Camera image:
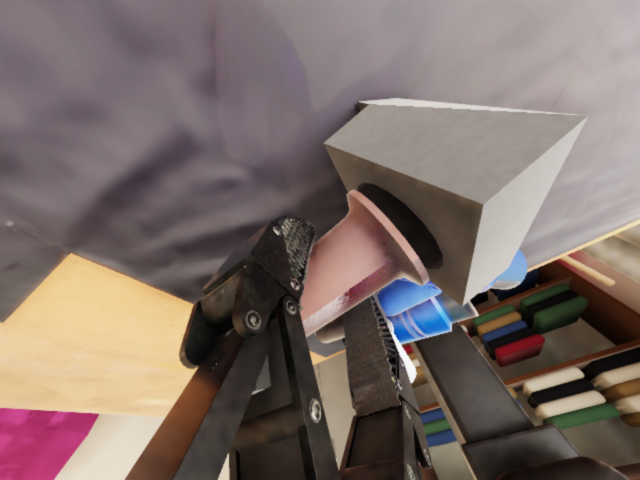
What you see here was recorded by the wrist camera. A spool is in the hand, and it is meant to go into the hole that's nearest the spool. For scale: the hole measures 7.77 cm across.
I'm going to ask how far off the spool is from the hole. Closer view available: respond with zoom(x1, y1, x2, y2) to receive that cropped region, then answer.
zoom(260, 90, 560, 390)
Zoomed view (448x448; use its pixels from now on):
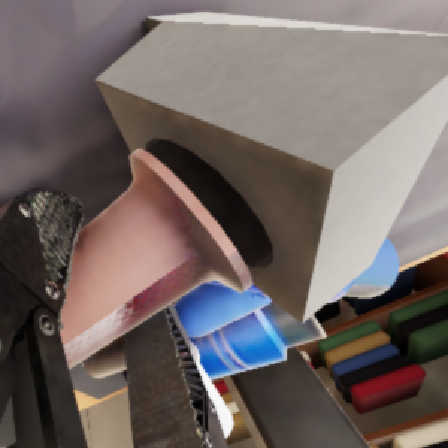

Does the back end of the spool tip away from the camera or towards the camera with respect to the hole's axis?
away

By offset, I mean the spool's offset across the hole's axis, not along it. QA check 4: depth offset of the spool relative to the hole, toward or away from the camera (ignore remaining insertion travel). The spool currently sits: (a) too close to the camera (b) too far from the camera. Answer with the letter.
a
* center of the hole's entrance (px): (199, 204)
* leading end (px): (187, 216)
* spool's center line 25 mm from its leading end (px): (144, 249)
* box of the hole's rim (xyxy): [145, 139, 273, 267]
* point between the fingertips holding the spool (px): (105, 264)
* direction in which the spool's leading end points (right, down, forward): [0.78, -0.61, -0.12]

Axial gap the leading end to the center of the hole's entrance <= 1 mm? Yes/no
no
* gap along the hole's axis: 10 mm
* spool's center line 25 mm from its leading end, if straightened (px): (146, 251)
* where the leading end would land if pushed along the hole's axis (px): (203, 203)
